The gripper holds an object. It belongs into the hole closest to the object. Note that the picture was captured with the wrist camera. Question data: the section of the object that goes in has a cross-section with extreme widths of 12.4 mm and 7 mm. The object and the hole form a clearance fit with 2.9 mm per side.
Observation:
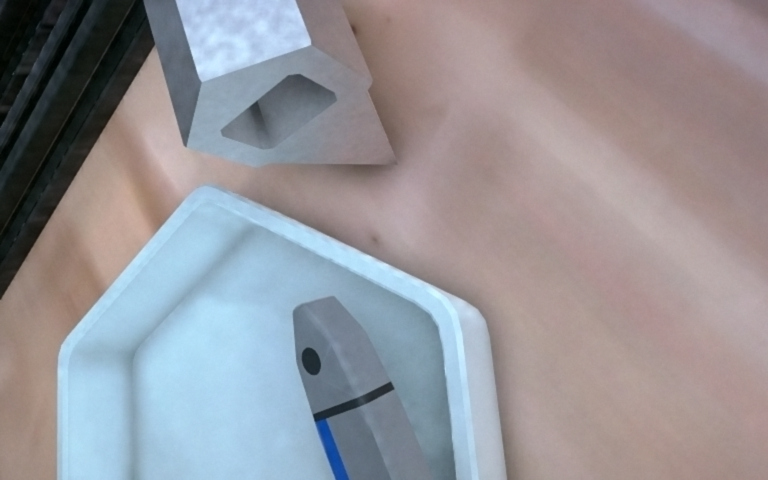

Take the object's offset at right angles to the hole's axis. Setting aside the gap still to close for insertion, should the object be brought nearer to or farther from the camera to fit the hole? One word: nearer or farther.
farther

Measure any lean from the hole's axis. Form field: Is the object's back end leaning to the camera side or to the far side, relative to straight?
The back end leans 6° to the far side.

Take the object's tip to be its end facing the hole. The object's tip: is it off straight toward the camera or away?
Toward, by 6°.

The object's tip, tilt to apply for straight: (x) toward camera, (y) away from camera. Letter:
y

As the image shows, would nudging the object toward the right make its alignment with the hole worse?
No

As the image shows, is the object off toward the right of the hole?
No

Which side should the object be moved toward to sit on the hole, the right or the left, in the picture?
right

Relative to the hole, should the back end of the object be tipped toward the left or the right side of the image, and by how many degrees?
Toward the left side, 3 degrees
